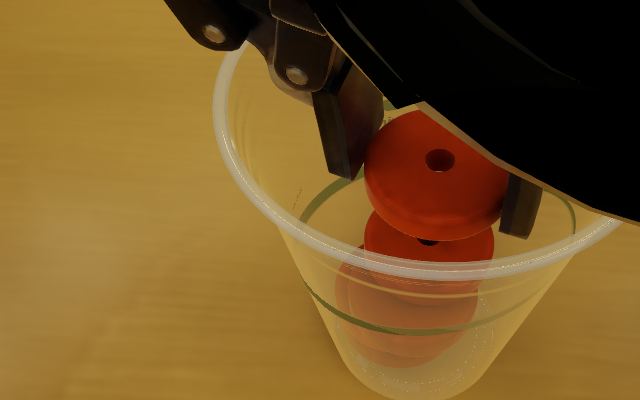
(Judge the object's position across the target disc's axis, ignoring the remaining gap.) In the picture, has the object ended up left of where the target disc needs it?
No
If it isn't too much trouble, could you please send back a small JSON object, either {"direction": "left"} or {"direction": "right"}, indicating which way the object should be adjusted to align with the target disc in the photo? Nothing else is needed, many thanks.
{"direction": "left"}
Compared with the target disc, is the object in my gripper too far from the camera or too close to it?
It's too close to the camera.
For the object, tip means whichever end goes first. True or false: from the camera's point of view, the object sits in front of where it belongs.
True
